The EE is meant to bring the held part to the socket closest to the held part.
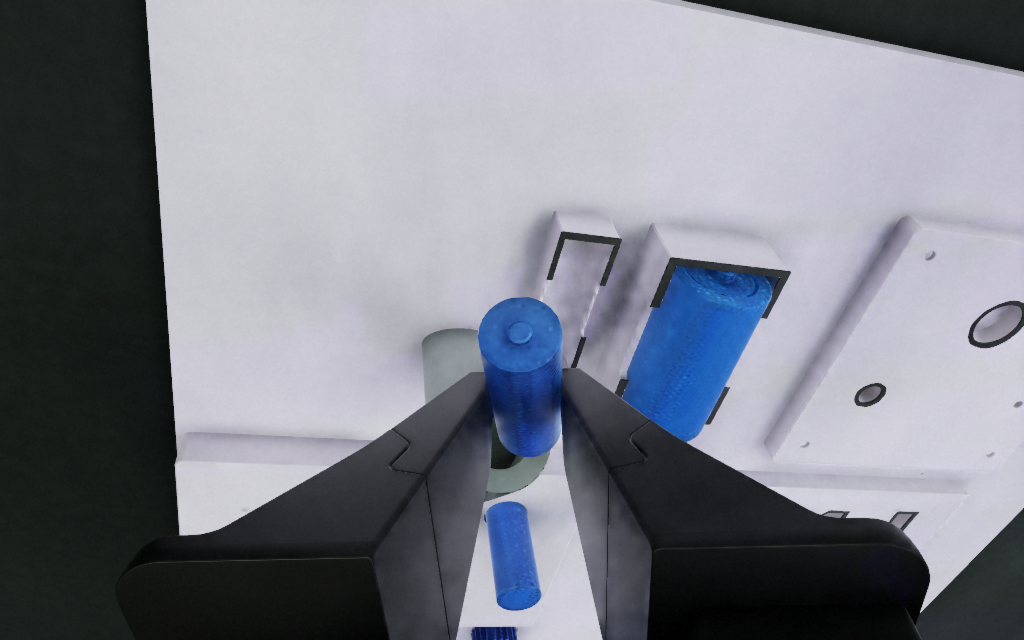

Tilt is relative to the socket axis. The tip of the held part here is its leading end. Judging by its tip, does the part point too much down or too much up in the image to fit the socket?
down
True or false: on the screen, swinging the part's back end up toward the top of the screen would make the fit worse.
True
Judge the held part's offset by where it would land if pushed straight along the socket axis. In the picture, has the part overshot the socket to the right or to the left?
It has overshot to the right.
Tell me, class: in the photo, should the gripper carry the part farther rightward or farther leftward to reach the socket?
It should carry it farther leftward.
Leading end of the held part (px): (529, 427)
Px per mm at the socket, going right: 3.9
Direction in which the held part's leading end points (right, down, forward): [0.06, 0.45, 0.89]
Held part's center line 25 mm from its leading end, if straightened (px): (563, 406)
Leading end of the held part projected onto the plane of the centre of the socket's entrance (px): (508, 440)
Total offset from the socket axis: 2 mm
